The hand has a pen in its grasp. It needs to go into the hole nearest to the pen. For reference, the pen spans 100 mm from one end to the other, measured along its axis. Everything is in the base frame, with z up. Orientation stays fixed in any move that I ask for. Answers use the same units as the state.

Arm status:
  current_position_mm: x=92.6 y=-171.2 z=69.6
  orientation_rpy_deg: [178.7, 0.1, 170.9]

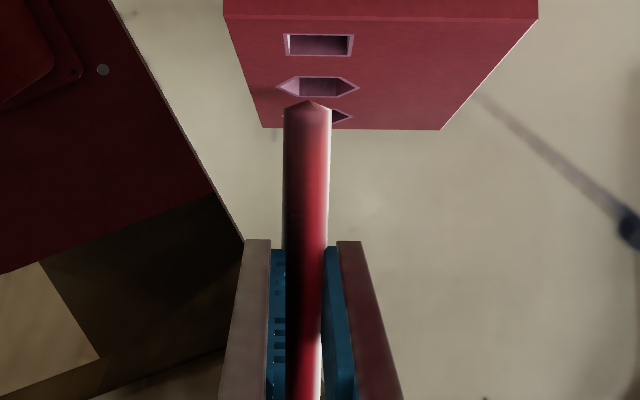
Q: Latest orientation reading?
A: [178.7, 0.1, 170.9]
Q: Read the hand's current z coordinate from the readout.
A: 69.6 mm
